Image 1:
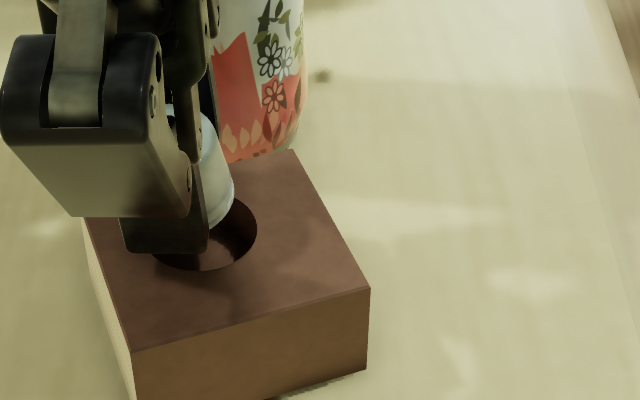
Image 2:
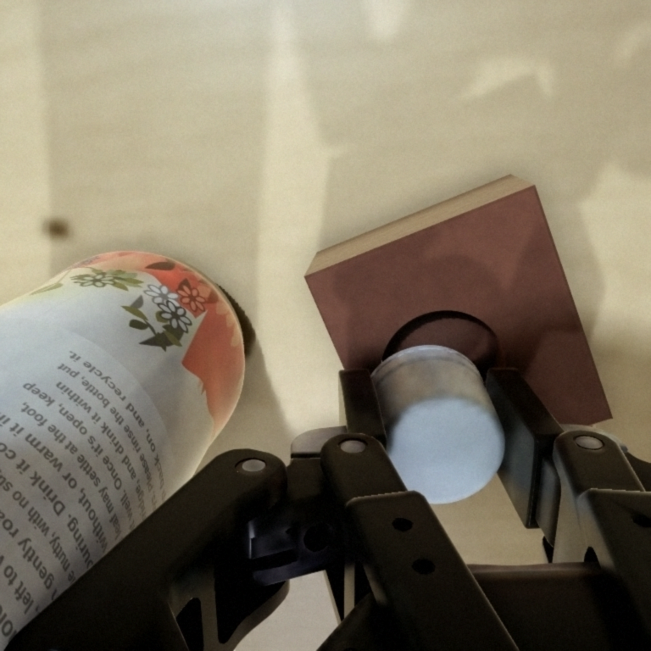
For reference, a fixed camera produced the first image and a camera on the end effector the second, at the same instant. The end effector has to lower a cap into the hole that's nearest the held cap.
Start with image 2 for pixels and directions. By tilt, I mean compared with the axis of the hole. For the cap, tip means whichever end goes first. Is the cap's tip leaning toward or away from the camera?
It's leaning toward the camera.
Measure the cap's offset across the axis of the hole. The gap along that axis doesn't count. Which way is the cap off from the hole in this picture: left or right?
left
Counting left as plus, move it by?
-6.5 mm
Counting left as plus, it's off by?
6.5 mm
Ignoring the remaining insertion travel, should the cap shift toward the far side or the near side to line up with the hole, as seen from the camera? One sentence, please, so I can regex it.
It should shift toward the near side.
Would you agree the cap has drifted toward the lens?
No
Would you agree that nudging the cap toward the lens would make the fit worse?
No
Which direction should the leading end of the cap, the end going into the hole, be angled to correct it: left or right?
right
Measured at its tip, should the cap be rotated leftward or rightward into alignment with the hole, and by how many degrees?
Rightward, 5.5°
